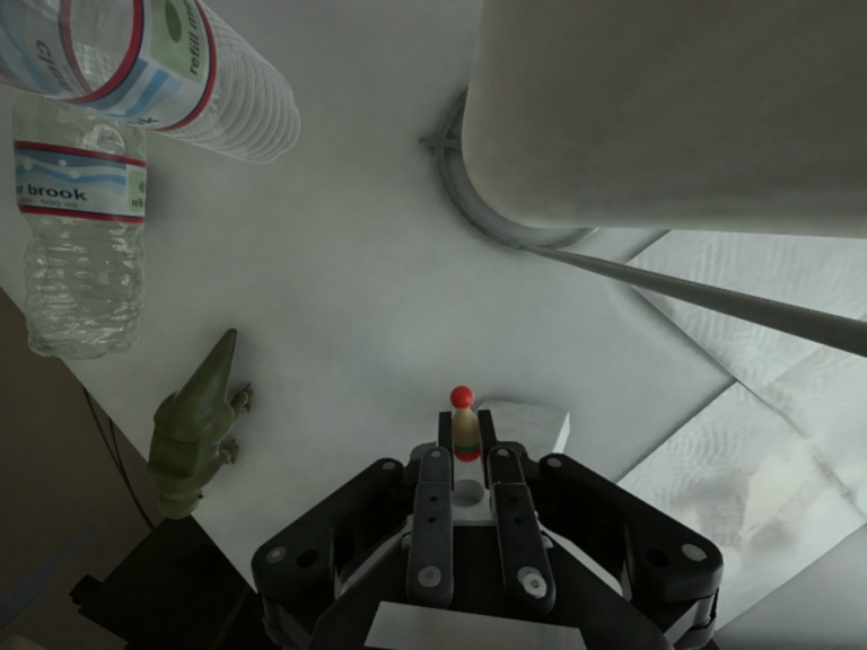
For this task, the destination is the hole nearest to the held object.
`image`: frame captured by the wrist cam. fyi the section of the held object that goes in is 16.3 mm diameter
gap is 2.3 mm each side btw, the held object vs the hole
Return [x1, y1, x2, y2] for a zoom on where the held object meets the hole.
[390, 380, 560, 550]
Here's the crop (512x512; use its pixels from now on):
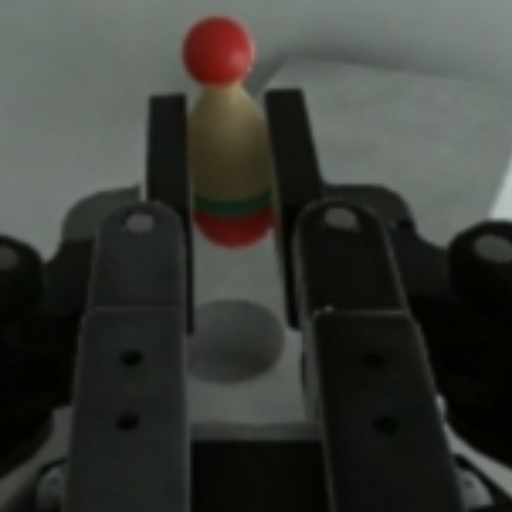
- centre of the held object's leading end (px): x=235, y=227
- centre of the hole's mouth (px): x=226, y=339
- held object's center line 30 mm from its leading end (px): x=220, y=72
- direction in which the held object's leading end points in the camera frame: [0.11, 0.95, 0.28]
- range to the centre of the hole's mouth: 21.3 cm
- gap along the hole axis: 23 mm
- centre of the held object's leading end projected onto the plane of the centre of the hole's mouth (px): x=248, y=339
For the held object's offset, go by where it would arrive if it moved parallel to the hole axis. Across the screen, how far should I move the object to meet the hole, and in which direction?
4 mm to the left
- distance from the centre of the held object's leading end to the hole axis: 4 mm
